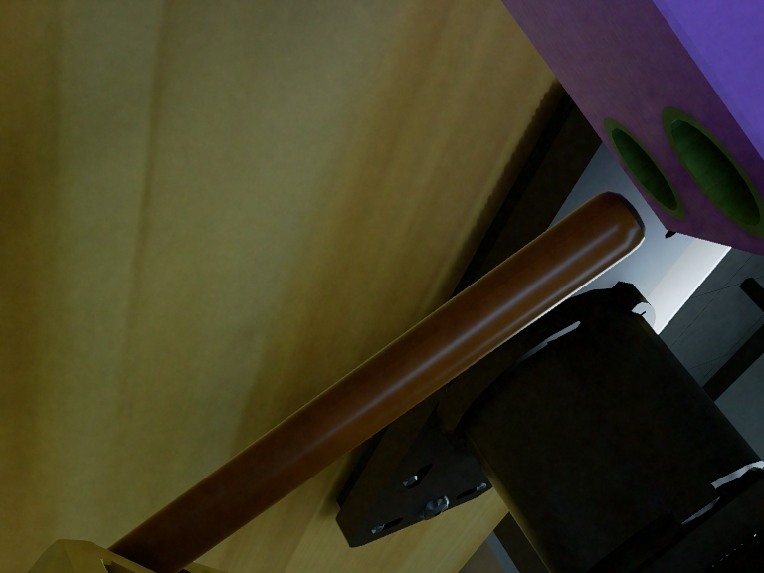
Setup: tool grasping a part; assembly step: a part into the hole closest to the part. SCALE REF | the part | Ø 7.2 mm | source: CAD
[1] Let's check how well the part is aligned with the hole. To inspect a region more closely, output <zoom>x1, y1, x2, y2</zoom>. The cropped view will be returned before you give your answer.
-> <zoom>324, 0, 764, 440</zoom>
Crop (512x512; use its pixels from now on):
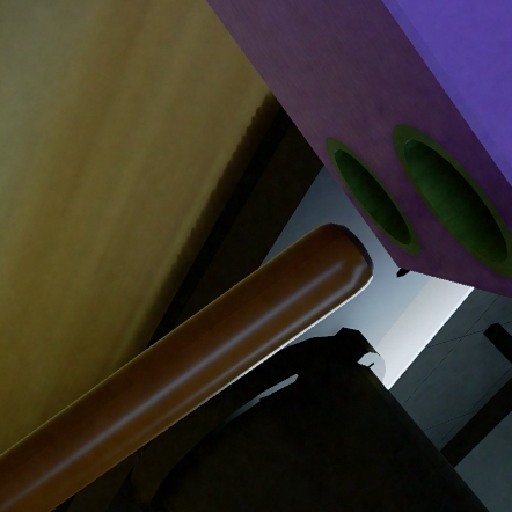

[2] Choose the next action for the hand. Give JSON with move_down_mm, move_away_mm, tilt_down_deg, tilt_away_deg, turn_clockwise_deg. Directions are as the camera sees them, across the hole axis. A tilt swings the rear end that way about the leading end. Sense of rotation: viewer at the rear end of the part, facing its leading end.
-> {"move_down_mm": -2.9, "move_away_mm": 5.8, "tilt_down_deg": 1, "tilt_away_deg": 0, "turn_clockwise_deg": 0}

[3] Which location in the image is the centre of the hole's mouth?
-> (371, 197)

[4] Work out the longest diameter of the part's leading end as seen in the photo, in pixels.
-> 74

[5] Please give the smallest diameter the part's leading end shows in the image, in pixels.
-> 13

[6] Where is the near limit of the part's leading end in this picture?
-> (366, 240)

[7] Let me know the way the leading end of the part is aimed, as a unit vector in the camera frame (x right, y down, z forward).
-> [0.80, -0.59, -0.11]

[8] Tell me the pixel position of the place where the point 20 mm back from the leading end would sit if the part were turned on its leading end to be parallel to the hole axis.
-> (184, 373)

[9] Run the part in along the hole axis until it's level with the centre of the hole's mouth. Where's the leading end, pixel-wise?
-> (402, 213)
